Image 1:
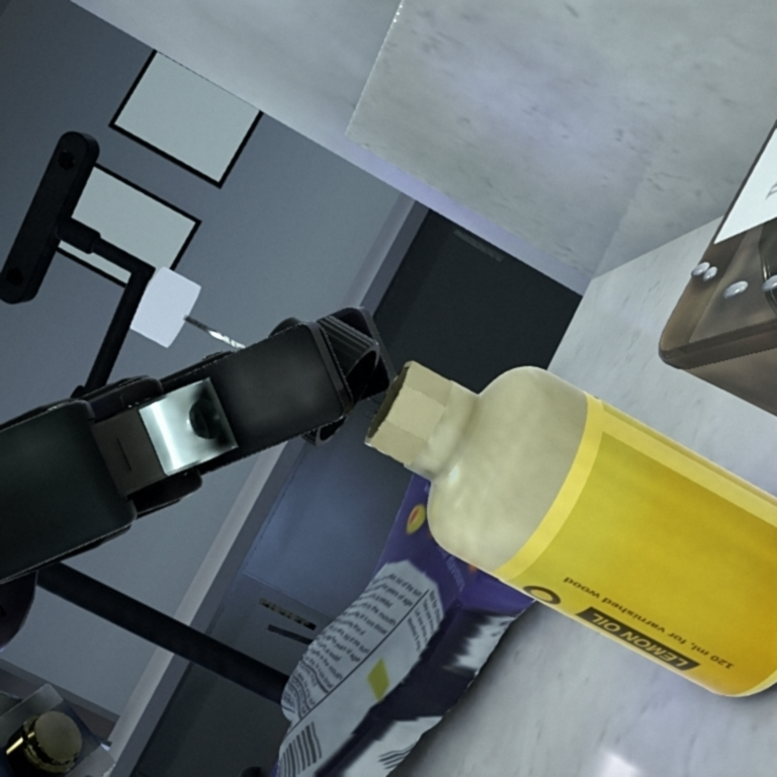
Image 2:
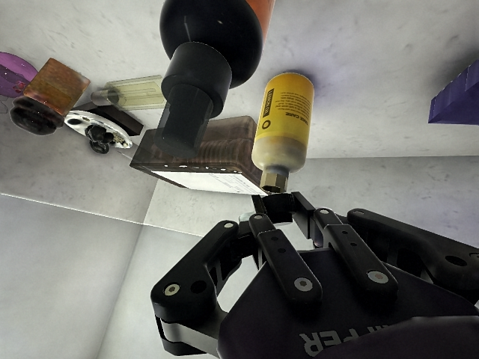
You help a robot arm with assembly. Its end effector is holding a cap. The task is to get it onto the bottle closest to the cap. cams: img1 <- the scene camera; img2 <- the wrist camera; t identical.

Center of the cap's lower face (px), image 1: (348, 395)
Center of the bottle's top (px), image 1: (387, 402)
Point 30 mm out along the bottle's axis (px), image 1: (268, 337)
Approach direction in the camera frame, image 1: [0.87, 0.47, 0.12]
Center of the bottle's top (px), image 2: (272, 189)
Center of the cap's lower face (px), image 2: (276, 198)
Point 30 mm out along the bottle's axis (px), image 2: (267, 225)
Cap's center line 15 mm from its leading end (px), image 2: (279, 217)
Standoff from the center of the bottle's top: 8.0 mm
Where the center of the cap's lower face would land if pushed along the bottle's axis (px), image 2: (277, 188)
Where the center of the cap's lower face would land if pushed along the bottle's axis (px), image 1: (379, 412)
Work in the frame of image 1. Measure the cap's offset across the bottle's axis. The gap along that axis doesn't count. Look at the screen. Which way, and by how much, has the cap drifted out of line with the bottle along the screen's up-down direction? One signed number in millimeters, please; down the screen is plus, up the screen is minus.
+2.9 mm
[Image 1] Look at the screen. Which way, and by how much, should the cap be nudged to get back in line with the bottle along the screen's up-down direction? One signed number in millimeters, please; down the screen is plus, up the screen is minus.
-2.9 mm
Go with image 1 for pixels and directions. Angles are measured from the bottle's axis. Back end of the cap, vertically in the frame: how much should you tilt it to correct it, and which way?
2.2°, down
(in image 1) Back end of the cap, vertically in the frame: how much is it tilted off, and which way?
2.2°, up
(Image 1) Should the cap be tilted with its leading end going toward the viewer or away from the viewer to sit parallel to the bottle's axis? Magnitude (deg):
17.5 degrees away
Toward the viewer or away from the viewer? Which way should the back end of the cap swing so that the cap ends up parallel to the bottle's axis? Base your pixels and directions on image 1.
Toward
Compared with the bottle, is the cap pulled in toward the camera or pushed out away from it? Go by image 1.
Pushed out
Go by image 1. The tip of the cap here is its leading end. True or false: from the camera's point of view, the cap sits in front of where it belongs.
False
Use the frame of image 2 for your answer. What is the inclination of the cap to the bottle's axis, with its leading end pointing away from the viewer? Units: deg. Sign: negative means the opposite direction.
1.4
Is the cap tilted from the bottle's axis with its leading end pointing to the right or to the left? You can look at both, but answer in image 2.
Left
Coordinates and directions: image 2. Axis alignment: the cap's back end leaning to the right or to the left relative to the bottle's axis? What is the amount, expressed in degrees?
17.6 degrees right
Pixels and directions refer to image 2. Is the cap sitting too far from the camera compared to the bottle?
No
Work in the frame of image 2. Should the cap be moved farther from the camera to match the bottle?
Yes
